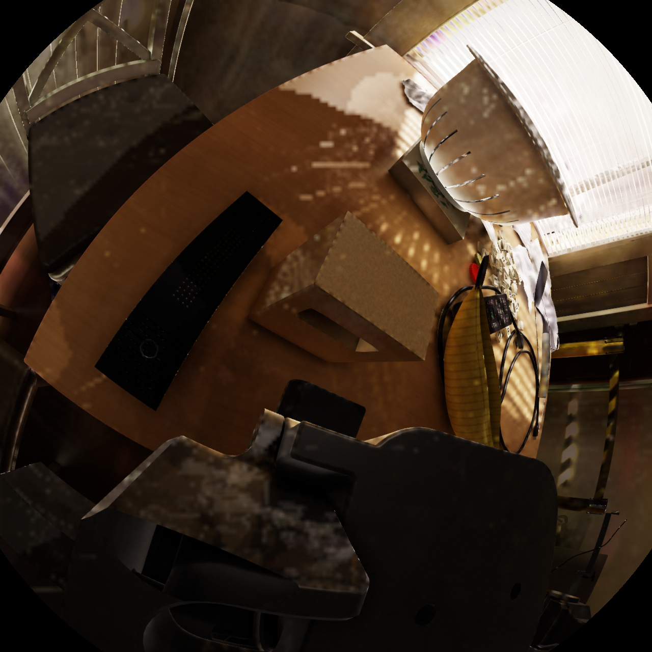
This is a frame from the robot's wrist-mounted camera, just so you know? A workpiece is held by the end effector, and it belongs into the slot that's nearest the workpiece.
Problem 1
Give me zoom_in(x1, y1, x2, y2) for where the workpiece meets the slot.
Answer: zoom_in(200, 260, 390, 450)
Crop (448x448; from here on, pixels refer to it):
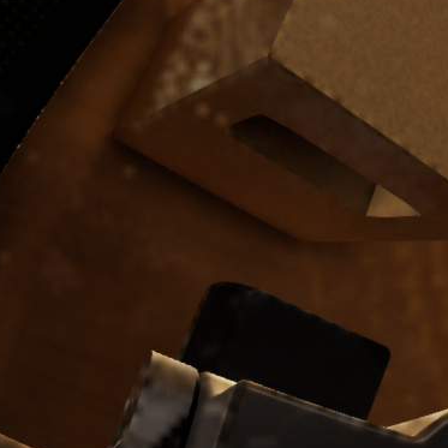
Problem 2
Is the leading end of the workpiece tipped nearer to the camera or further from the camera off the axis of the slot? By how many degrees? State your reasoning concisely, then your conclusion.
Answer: If it were straight, the workpiece would be seen about 83° from end-on
It's seen about 86° from end-on
Its back end leans 86 - 83 = 3° further from the camera, so its leading end points nearer to the camera
Final answer: Nearer, 3 degrees
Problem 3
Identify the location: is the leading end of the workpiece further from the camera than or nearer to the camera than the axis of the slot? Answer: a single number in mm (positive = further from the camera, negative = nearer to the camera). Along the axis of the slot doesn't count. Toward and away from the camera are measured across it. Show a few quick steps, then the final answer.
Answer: Leading end at [305, 314], slot at [323, 172]
Gap along the axis ≈ 32.1 mm
Pushed straight in, it lands at [353, 183]
Its miss has a component of 0.9 px nearer to the camera
Scale that way ≈ 1.43 px/mm
Offset = 0.9 / 1.43 = 0.6 mm
Final answer: -0.6
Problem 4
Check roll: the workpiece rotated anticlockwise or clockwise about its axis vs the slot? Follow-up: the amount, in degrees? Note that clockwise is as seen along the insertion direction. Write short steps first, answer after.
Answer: Across its leading end, its midline runs from [227, 278] to [369, 342]
Matched to the slot, that would run from [222, 276] to [376, 344]
So it's rolled about 7° clockwise
Final answer: Clockwise, 7 degrees
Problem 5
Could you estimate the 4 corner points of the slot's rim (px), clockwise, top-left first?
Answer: [217, 128], [264, 112], [425, 215], [368, 218]
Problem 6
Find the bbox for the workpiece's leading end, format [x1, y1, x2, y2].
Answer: [217, 276, 391, 347]
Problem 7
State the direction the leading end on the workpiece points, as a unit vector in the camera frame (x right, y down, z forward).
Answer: [0.36, -0.89, 0.29]
